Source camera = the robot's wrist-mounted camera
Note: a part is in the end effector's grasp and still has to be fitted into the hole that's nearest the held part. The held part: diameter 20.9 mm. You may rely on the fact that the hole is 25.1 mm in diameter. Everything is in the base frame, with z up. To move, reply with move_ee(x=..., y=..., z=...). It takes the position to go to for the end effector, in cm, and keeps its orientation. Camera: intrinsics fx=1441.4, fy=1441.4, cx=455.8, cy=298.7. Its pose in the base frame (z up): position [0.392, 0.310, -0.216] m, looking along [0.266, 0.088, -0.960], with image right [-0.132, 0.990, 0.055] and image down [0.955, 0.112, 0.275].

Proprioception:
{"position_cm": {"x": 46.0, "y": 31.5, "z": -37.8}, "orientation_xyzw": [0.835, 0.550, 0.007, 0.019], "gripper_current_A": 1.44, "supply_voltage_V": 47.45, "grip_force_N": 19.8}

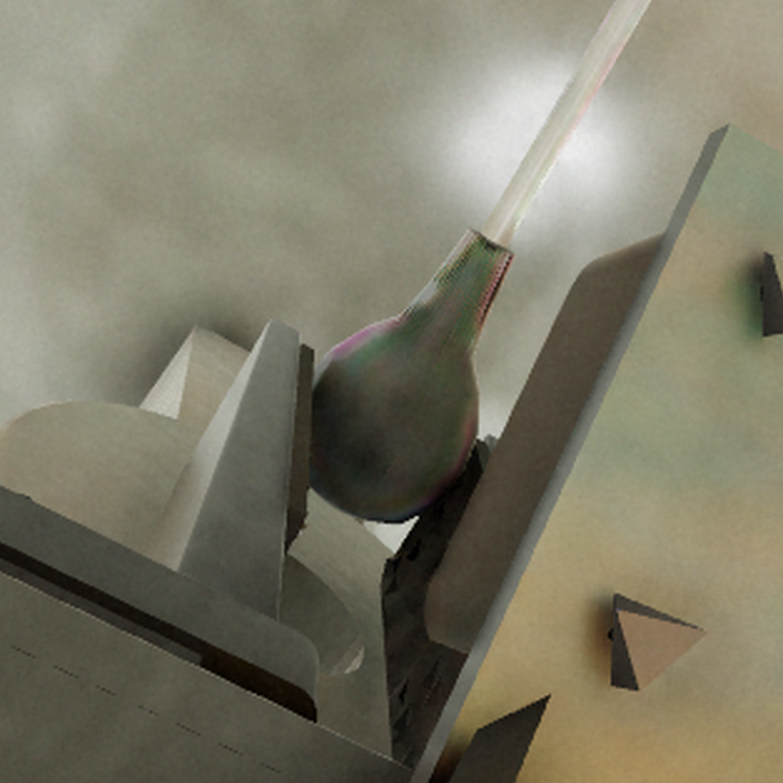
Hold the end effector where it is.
move_ee(x=46.0, y=31.5, z=-37.8)

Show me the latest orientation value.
[0.835, 0.550, 0.007, 0.019]
